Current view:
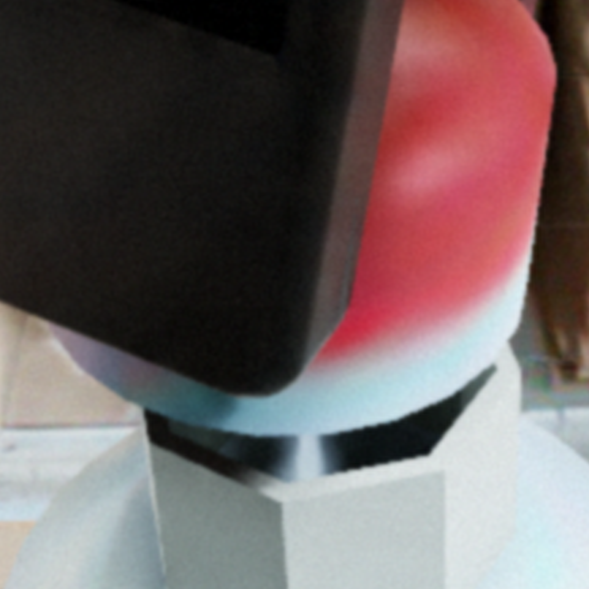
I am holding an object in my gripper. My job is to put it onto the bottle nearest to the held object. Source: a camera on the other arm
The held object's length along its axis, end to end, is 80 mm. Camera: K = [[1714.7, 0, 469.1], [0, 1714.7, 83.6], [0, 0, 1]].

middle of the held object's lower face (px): (287, 268)
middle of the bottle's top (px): (321, 351)
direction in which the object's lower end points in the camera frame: [-0.11, 0.85, 0.51]
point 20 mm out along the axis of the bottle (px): (307, 98)
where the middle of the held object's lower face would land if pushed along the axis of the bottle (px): (293, 343)
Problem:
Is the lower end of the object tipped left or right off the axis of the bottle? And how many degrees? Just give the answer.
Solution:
6 degrees left
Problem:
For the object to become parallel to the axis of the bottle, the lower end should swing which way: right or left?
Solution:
right
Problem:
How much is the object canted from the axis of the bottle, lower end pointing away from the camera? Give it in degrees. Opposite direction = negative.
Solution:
-2
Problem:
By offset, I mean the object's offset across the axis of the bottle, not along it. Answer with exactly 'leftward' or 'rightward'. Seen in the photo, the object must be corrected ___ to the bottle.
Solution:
rightward
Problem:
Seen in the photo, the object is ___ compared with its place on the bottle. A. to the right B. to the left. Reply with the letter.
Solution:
B
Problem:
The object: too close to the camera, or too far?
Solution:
Too far
